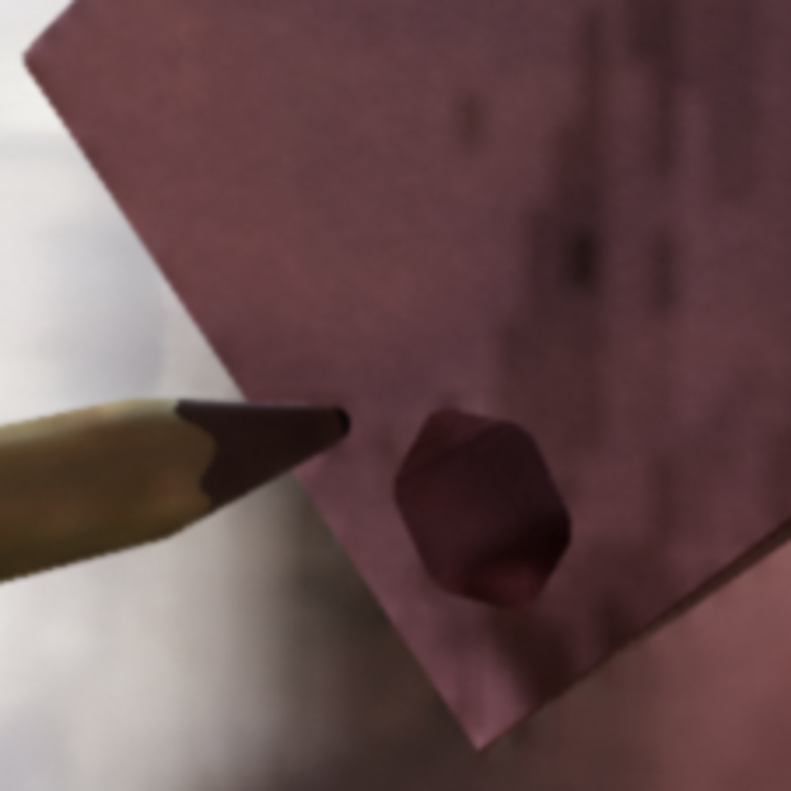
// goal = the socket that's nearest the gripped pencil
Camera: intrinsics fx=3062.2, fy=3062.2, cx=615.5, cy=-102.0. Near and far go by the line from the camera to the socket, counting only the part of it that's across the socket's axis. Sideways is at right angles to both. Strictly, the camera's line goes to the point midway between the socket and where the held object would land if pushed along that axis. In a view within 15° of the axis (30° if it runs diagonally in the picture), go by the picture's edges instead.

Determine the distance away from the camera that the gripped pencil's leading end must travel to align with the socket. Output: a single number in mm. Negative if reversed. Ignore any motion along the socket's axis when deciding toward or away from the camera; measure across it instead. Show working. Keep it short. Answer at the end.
Leading end at [342, 422], socket at [480, 509]
Gap along the axis ≈ 1.6 mm
Pushed straight in, it lands at [358, 414]
Its miss has a component of 65.8 px further from the camera
Scale that way ≈ 13.66 px/mm
Offset = 65.8 / 13.66 = 4.8 mm
Final answer: -4.8

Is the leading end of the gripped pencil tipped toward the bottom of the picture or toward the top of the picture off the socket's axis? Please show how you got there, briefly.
Leading end at [342, 422]
20 mm back along its center line: [107, 478]
If it were straight, that would be at [108, 537]
The difference has a component of 52.5 px toward the top of the picture
At about 19.66 px/mm, that's 52.5 / 19.66 = 2.7 mm
Its rear end leans asin(2.7 / 20) = 8° that way, so its leading end points toward the bottom of the picture
Final answer: down

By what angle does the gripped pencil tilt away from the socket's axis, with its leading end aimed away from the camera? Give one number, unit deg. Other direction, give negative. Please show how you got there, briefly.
Leading end at [342, 422]
20 mm back along its center line: [107, 478]
If it were straight, that would be at [108, 537]
The difference has a component of 21.5 px nearer to the camera
At about 14.1 px/mm, that's 21.5 / 14.1 = 1.5 mm
Its rear end leans asin(1.5 / 20) = 4° that way, so its leading end points further from the camera
Final answer: 4

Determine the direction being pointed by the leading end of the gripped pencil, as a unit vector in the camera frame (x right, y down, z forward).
[0.52, 0.00, 0.85]

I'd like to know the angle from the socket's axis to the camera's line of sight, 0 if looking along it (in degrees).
40

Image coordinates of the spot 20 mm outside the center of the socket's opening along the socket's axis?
[259, 635]
